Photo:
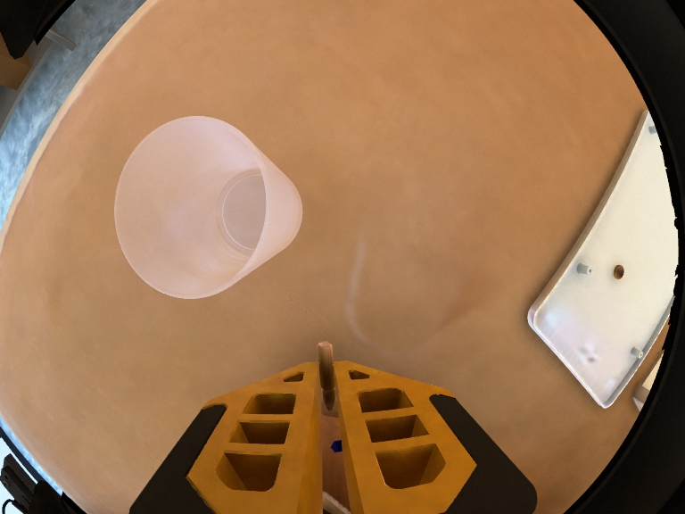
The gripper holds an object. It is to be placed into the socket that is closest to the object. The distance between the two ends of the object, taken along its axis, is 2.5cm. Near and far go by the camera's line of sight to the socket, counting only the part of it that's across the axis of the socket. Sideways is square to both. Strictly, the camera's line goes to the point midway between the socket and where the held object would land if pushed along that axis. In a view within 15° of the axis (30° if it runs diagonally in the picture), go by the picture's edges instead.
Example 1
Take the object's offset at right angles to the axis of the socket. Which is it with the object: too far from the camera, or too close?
Too far from the camera, 3 mm.

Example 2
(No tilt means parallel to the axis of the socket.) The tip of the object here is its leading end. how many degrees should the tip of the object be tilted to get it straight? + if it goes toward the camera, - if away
-11°
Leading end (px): (330, 409)
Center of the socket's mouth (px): (338, 446)
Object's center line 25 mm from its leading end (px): (324, 344)
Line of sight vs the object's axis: 49°
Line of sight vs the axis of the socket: 30°
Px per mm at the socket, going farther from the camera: 2.3
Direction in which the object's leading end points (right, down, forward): [0.05, 0.97, 0.24]
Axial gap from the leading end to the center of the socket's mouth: 21 mm
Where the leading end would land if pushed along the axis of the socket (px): (343, 438)
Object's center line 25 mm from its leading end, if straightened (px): (309, 359)
